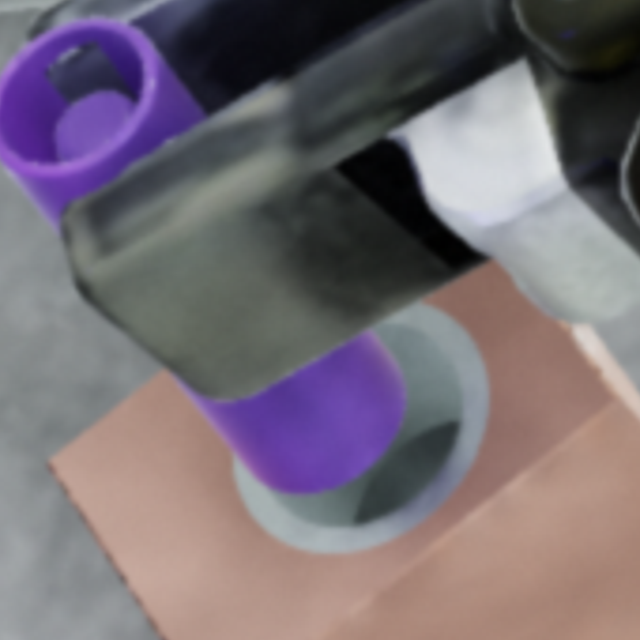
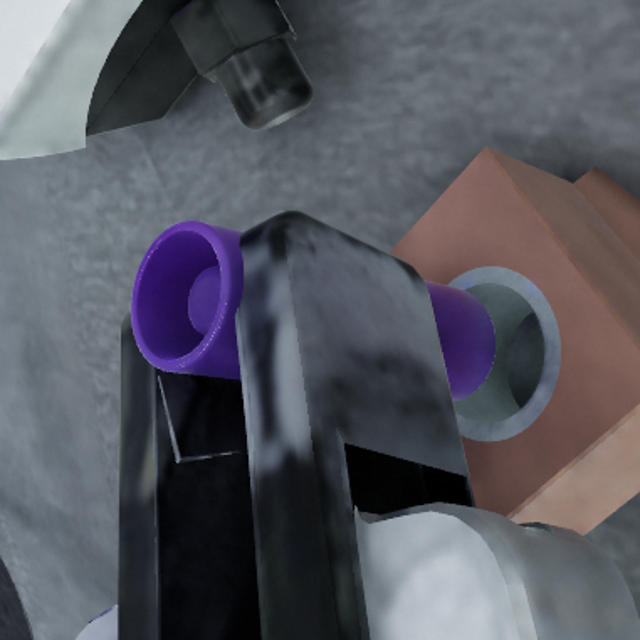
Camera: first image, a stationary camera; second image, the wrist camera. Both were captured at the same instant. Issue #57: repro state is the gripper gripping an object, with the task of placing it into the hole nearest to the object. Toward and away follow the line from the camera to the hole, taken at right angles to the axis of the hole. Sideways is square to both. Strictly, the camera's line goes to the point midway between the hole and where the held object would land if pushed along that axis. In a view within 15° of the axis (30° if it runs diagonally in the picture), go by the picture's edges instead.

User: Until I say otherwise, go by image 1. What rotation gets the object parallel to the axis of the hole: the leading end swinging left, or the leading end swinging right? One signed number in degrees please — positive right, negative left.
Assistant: +4

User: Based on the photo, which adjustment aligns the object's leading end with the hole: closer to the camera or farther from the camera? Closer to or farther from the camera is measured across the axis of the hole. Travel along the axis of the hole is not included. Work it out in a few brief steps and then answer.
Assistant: Image 1: leading end at (323, 417), hole at (360, 424)
Image 2: leading end at (447, 344), hole at (484, 351)
Let g be the gap along the axis, d the offset away from image 1's camera, and s the offset to the right in image 1
s ≈ -1.6 mm
In image 1 it looks 2.4 mm out along the axis: 0.61 g + 0.8 d = 2.4
In image 2 it looks 4.7 mm out along the axis: 0.6 g - 0.46 d - 0.66 s = 4.7
Solving: g = 5.3 mm, d = -1.0 mm
So: farther

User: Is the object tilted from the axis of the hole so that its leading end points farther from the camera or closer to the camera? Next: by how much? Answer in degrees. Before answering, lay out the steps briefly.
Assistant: If it were straight, the object would be seen about 38° from end-on
It's seen about 41° from end-on
Its tail end leans 41 - 38 = 3° farther from the camera, so its leading end points closer to the camera
So: 3° closer
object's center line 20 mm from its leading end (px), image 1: (214, 279)
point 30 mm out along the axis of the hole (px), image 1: (186, 249)
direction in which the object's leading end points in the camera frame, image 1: [0.34, 0.47, 0.81]
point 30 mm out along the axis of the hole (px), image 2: (315, 320)
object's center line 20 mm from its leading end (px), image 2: (347, 325)
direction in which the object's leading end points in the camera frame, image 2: [0.67, 0.24, 0.70]
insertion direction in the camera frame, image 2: [0.73, 0.24, 0.63]
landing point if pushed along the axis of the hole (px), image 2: (473, 348)
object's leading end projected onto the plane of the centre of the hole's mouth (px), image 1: (352, 446)
